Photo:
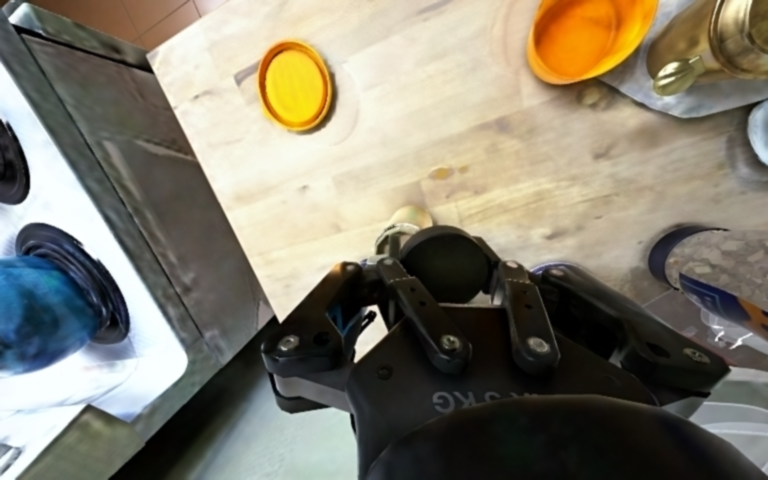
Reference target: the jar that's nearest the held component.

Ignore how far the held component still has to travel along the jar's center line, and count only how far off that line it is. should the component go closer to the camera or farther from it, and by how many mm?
farther from the camera, 11.9 mm
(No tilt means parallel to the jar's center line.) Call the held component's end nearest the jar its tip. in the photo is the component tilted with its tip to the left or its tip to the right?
left
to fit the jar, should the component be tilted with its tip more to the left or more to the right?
right
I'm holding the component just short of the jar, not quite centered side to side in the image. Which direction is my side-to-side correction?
Leftward.
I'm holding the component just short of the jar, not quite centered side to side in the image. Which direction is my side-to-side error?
Rightward.
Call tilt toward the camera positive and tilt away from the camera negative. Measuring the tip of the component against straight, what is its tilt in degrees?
+4°
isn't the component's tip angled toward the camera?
yes
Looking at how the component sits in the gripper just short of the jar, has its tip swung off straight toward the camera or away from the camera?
Its tip has swung 4° toward the camera.
